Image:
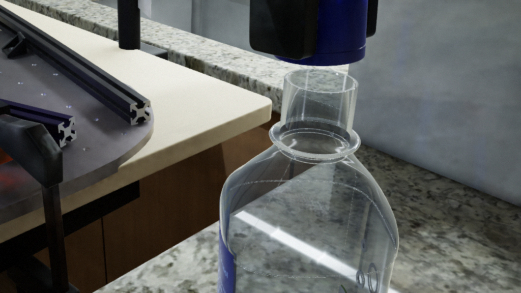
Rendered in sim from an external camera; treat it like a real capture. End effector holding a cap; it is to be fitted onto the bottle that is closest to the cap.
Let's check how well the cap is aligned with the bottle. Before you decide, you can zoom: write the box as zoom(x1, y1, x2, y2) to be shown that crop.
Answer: zoom(250, 0, 390, 140)
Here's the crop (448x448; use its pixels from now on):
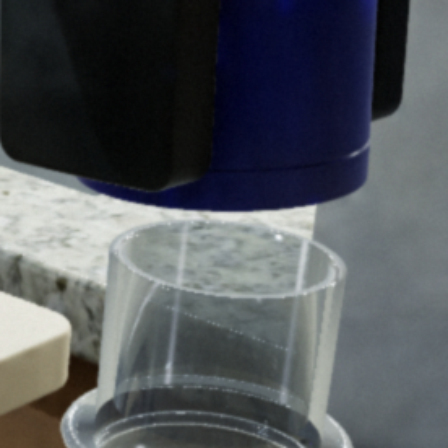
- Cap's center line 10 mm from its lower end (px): (222, 77)
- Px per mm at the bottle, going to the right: 9.5
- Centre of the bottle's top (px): (227, 258)
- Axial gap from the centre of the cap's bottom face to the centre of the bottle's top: 8.9 mm

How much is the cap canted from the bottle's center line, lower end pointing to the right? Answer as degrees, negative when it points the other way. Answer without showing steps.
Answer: 4

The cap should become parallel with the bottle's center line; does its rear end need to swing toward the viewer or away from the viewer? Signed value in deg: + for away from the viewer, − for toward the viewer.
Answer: -2

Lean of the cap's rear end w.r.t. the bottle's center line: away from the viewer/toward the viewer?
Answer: Away
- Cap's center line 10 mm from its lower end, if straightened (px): (229, 78)
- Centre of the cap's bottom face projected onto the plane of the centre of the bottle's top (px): (210, 254)
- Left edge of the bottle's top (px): (108, 245)
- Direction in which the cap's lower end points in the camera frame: [0.00, 0.92, 0.40]
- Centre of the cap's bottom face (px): (219, 173)
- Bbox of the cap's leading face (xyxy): [73, 139, 367, 213]
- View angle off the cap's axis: 76°
